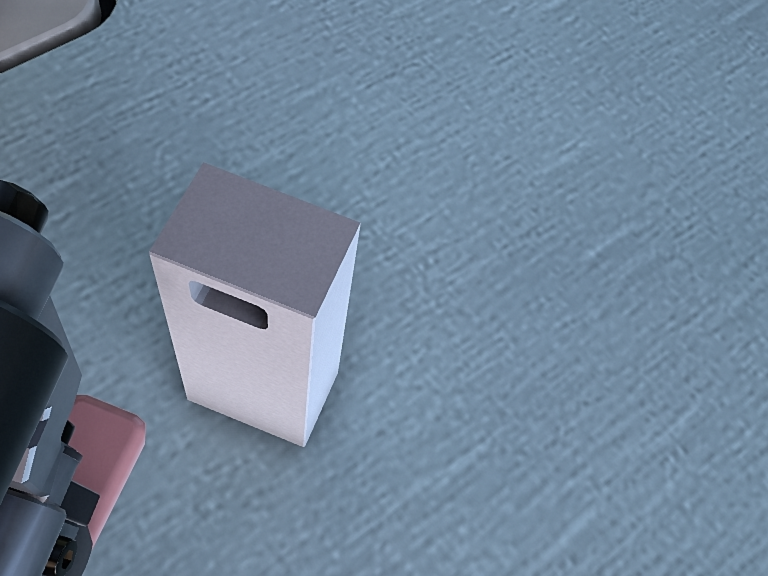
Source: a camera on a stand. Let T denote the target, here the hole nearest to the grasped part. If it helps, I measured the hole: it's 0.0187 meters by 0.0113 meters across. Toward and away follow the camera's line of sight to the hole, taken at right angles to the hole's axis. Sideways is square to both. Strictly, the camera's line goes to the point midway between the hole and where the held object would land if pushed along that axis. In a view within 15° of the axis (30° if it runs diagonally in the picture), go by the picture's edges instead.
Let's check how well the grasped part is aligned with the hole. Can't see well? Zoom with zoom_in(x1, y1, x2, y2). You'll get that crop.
zoom_in(0, 190, 360, 550)
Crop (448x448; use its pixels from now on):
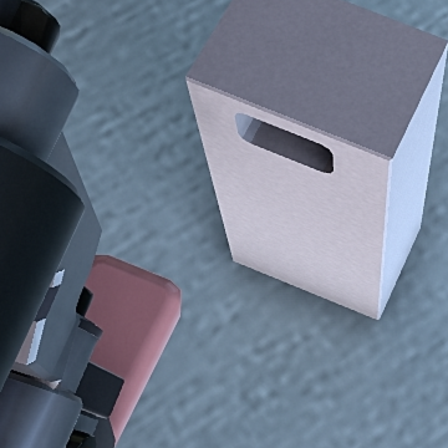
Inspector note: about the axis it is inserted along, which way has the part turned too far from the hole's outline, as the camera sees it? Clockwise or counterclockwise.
clockwise
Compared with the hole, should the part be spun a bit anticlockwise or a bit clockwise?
anticlockwise
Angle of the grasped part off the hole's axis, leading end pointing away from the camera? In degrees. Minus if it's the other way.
+5
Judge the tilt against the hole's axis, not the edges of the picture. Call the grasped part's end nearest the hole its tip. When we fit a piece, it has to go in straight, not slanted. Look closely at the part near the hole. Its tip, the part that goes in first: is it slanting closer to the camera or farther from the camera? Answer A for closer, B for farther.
B
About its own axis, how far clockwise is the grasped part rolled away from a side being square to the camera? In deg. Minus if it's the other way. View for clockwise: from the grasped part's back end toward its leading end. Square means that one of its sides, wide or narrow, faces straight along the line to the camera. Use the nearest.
-10
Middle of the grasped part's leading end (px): (140, 273)
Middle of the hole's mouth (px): (284, 143)
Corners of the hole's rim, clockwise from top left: (233, 109), (332, 149), (333, 176), (239, 138)
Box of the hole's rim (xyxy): [233, 109, 333, 176]
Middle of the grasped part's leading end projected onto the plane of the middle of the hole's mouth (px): (229, 118)
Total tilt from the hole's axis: 5 degrees
